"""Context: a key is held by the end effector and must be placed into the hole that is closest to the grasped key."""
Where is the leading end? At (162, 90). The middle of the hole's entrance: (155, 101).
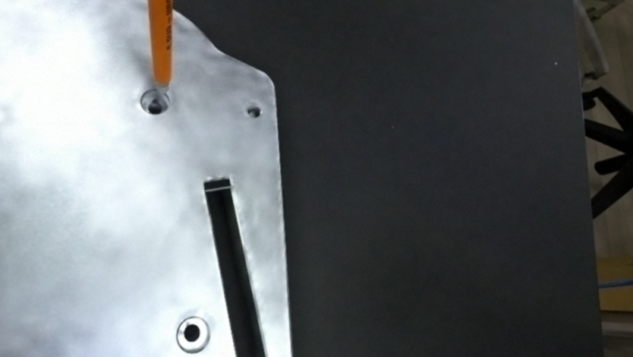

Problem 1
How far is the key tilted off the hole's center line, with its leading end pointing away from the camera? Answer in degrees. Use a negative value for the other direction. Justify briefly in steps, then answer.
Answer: Leading end at (162, 90)
50 mm back along its center line: (160, 13)
If it were straight, that would be at (165, 16)
The difference has a component of 2.6 px farther from the camera
At about 2.52 px/mm, that's 2.6 / 2.52 = 1.0 mm
Its tail end leans asin(1.0 / 50) = 1° that way, so its leading end points closer to the camera
Answer: -1
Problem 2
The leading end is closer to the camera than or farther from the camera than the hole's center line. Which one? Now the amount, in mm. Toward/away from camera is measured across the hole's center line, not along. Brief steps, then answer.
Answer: Leading end at (162, 90), hole at (155, 101)
Gap along the axis ≈ 5.4 mm
Pushed straight in, it lands at (162, 95)
Its miss has a component of 6.5 px farther from the camera
Scale that way ≈ 1.96 px/mm
Offset = 6.5 / 1.96 = 3.3 mm
Answer: farther, 3.3 mm
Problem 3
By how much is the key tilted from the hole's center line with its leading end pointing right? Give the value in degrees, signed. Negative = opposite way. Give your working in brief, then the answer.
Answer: Leading end at (162, 90)
50 mm back along its center line: (160, 13)
If it were straight, that would be at (165, 16)
The difference has a component of 4.9 px left
At about 3.13 px/mm, that's 4.9 / 3.13 = 1.6 mm
Its tail end leans asin(1.6 / 50) = 2° that way, so its leading end points right
Answer: +2
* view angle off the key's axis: 30 deg
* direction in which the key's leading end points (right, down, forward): [-0.19, 0.35, 0.92]
